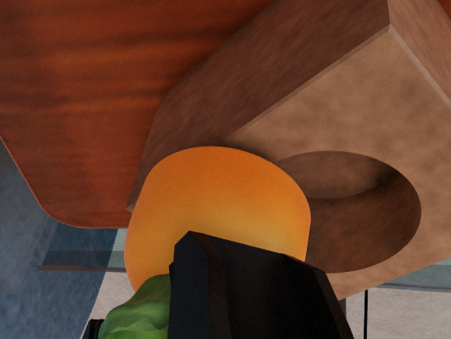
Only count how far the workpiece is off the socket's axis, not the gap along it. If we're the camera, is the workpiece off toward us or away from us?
toward us
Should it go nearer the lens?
No
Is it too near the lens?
Yes
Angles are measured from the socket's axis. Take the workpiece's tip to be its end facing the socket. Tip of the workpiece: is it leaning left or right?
Right.
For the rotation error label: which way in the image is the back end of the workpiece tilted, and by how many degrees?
Left, 3.8°
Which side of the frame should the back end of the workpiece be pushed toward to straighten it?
Right
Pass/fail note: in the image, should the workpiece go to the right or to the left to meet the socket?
To the right
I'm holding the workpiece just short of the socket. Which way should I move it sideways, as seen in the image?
Right.
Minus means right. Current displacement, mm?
22.5 mm
